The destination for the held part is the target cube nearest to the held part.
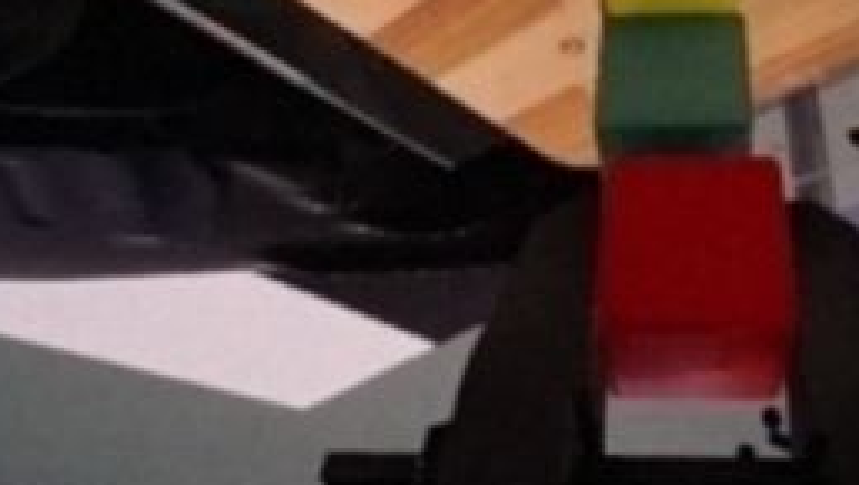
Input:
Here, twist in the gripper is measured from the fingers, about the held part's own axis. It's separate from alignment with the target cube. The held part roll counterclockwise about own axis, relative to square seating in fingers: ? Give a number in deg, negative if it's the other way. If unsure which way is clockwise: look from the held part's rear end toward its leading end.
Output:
0
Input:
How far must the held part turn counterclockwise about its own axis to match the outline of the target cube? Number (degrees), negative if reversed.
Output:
1
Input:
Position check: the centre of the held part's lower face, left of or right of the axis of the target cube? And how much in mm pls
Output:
right, 3 mm
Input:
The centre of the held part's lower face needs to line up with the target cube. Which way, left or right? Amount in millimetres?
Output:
left, 3 mm
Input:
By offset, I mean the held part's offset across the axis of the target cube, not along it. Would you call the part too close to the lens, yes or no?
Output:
Yes
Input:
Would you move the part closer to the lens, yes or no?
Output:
No
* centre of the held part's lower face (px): [692, 200]
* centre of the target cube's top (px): [675, 172]
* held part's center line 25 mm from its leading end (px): [695, 341]
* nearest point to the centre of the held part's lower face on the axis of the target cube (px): [675, 214]
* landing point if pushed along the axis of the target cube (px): [692, 158]
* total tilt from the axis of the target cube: 1°
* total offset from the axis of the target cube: 6 mm
